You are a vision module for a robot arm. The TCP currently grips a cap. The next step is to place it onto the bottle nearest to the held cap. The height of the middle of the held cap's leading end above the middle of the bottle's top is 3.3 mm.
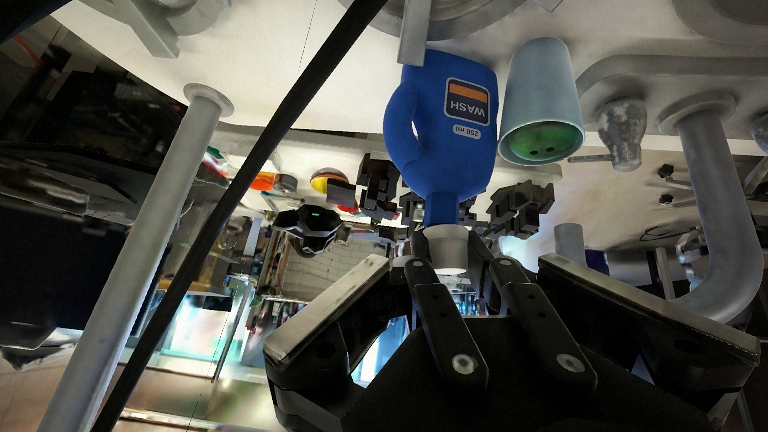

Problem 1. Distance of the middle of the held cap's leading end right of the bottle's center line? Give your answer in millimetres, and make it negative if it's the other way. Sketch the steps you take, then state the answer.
Leading end at (444, 231), bottle at (440, 227)
Gap along the axis ≈ 3.3 mm
Pushed straight on, it lands at (445, 225)
Its miss has a component of 4.4 px right
Scale that way ≈ 1.76 px/mm
Offset = 4.4 / 1.76 = 2.5 mm
Answer: 2.5
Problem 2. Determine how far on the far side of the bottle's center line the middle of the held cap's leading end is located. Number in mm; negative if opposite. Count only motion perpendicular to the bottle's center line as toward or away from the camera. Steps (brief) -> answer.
Leading end at (444, 231), bottle at (440, 227)
Gap along the axis ≈ 3.3 mm
Pushed straight on, it lands at (445, 225)
Its miss has a component of 2.2 px towards the camera
Scale that way ≈ 0.57 px/mm
Offset = 2.2 / 0.57 = 3.9 mm
Answer: -3.9
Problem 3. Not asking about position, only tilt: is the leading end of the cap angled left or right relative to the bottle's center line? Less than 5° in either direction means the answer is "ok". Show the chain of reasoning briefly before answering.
Leading end at (444, 231)
20 mm back along its center line: (447, 266)
If it were straight, that would be at (442, 265)
The difference has a component of 4.5 px right
At about 1.88 px/mm, that's 4.5 / 1.88 = 2.4 mm
Its tail end leans asin(2.4 / 20) = 7° that way, so its leading end points left
Answer: Left
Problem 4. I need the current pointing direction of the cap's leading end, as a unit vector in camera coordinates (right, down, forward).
[0.01, -0.94, 0.35]
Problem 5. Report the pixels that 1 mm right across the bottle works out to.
1.7
